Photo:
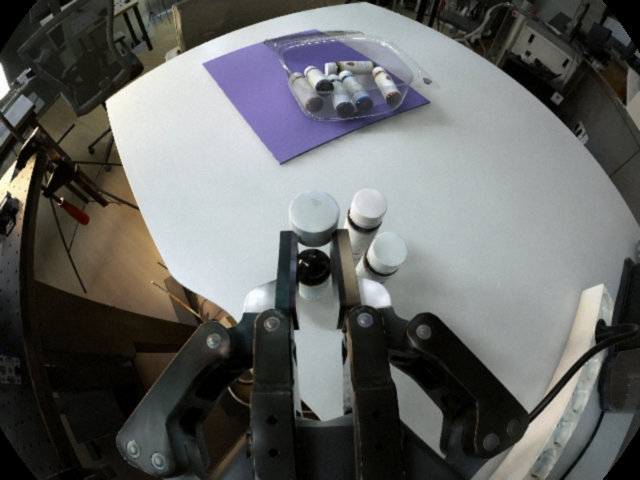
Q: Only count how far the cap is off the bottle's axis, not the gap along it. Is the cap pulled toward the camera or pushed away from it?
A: pushed

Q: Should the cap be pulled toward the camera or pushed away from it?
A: pulled
